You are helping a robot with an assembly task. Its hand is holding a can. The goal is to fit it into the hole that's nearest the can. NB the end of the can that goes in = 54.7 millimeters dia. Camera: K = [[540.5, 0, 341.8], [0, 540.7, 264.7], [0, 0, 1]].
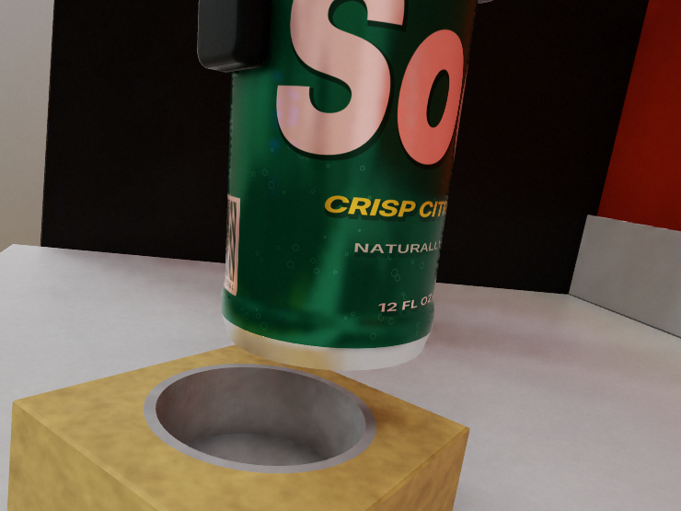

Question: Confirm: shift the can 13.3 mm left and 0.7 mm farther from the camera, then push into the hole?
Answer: Not yet. Tilt the can's tail end 3.8° right, pivoting on its leading end. Then make that move, and slide it straight in.
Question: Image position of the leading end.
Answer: (325, 334)
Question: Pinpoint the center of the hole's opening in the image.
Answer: (264, 407)
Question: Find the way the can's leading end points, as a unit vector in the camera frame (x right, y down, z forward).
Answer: [-0.09, 0.98, 0.19]
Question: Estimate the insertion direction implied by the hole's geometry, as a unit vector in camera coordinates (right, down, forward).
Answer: [-0.15, 0.97, 0.18]
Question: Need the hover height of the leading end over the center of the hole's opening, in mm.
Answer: 23.2 mm
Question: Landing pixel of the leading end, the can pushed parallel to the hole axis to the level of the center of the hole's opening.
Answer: (313, 415)
